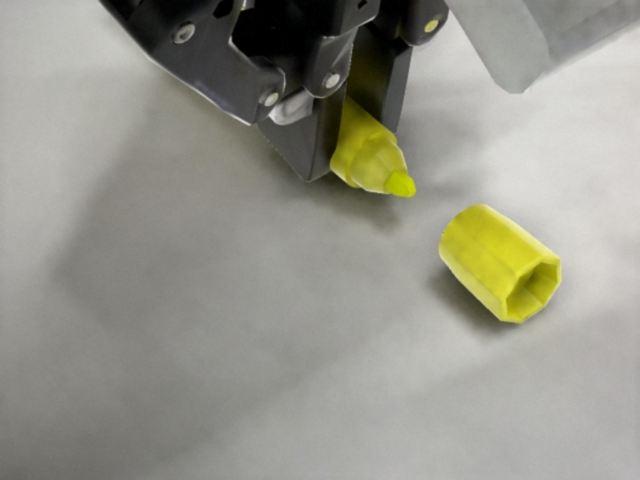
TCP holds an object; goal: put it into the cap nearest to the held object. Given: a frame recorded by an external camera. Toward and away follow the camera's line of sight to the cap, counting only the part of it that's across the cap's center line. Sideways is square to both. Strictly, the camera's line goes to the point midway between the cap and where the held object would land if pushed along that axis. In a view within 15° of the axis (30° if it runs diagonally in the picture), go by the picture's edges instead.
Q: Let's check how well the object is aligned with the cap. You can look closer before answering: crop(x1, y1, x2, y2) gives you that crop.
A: crop(320, 90, 520, 290)
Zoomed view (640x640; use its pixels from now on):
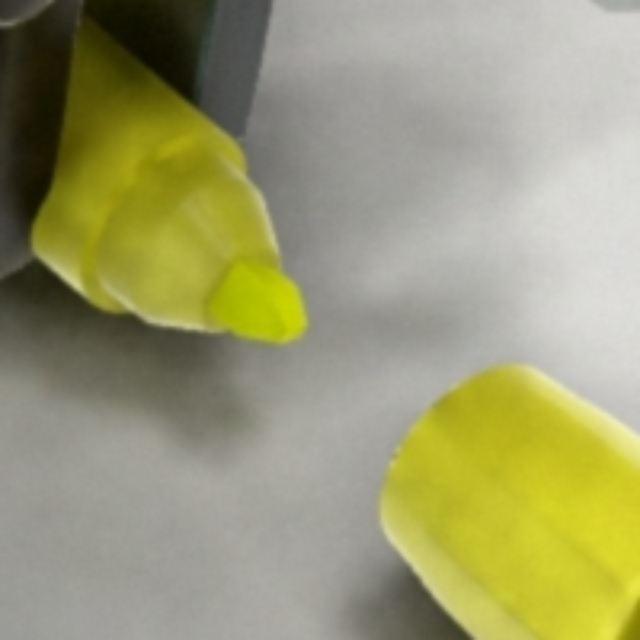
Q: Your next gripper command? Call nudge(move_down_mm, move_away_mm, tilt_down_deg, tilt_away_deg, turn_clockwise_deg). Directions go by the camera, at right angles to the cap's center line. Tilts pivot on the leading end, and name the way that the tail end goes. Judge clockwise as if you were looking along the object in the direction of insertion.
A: nudge(-1.6, 1.1, -1, 2, 0)
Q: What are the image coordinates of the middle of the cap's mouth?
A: (465, 456)
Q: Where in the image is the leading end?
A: (298, 340)
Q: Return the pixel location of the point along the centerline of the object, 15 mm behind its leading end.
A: (168, 228)
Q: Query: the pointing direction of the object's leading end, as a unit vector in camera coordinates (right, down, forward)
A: [0.62, 0.56, -0.55]
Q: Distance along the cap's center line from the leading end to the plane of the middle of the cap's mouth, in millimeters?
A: 17 mm
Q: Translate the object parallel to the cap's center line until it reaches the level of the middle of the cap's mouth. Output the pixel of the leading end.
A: (444, 468)
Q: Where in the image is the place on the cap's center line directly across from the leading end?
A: (319, 329)
